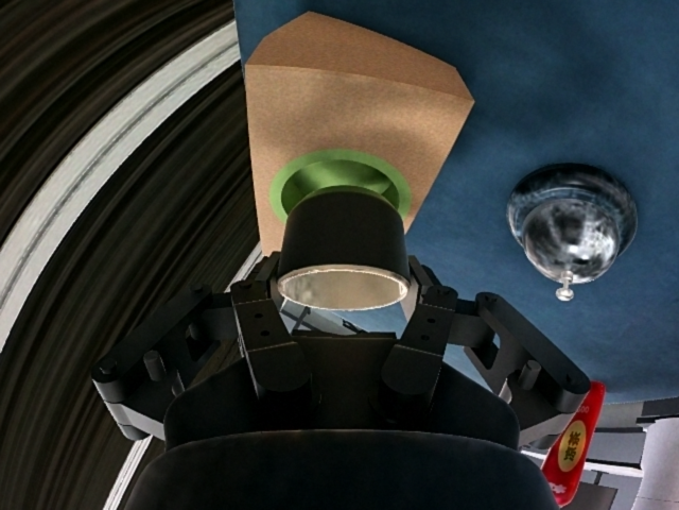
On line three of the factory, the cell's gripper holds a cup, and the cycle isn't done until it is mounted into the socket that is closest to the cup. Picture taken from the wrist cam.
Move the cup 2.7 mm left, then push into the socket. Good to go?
Not yet. Swing the cup's back end 6 degrees towards the camera, pivoting on its leading end. Then make that move, and guide it straight in.
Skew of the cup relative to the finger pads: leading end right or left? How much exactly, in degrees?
0 degrees
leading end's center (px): (345, 213)
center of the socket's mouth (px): (340, 204)
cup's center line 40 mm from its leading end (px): (343, 290)
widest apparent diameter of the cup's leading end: 97 px
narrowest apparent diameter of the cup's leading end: 53 px
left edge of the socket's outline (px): (281, 202)
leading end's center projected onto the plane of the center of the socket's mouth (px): (345, 203)
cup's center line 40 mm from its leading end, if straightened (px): (342, 286)
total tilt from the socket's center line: 6 degrees
